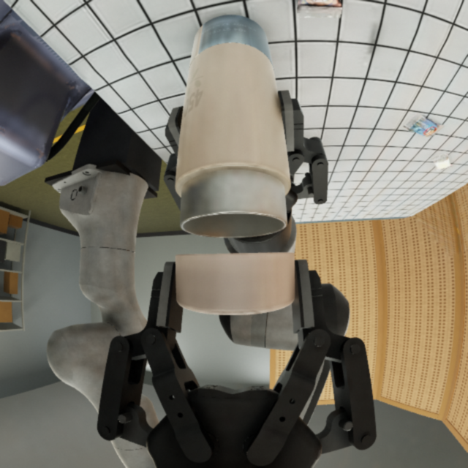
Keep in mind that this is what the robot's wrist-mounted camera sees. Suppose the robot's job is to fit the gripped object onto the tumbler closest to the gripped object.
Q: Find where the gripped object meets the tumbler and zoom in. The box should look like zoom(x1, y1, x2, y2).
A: zoom(110, 160, 320, 370)
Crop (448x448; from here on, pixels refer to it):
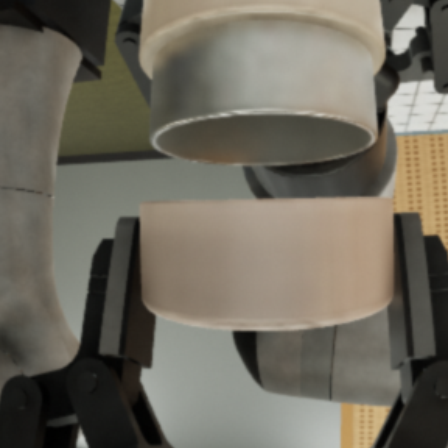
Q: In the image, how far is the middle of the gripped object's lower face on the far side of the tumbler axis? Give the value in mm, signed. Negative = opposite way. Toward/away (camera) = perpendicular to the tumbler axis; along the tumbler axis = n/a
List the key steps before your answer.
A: Leading end at [266, 200], tumbler at [263, 145]
Gap along the axis ≈ 12.9 mm
Pushed straight on, it lands at [265, 150]
Its miss has a component of 5.1 px further from the camera
Scale that way ≈ 0.88 px/mm
Offset = 5.1 / 0.88 = 5.8 mm
So: 5.8
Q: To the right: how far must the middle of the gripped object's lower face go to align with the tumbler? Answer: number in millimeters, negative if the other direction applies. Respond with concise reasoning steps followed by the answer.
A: Leading end at [266, 200], tumbler at [263, 145]
Gap along the axis ≈ 12.9 mm
Pushed straight on, it lands at [265, 150]
Its miss has a component of 1.6 px to the right
Scale that way ≈ 3.95 px/mm
Offset = 1.6 / 3.95 = 0.4 mm
So: -0.4
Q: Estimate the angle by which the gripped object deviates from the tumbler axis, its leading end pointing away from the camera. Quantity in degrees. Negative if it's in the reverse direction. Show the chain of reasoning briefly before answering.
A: If it were straight, the gripped object would be seen about 83° from end-on
It's seen about 90° from end-on
Its back end leans 90 - 83 = 7° further from the camera, so its leading end points nearer to the camera
So: -7
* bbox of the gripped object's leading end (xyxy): [140, 196, 392, 202]
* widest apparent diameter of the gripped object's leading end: 252 px
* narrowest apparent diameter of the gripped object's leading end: 2 px
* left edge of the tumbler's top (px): [150, 147]
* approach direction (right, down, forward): [-0.02, -0.98, 0.20]
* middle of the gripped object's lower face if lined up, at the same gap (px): [264, 197]
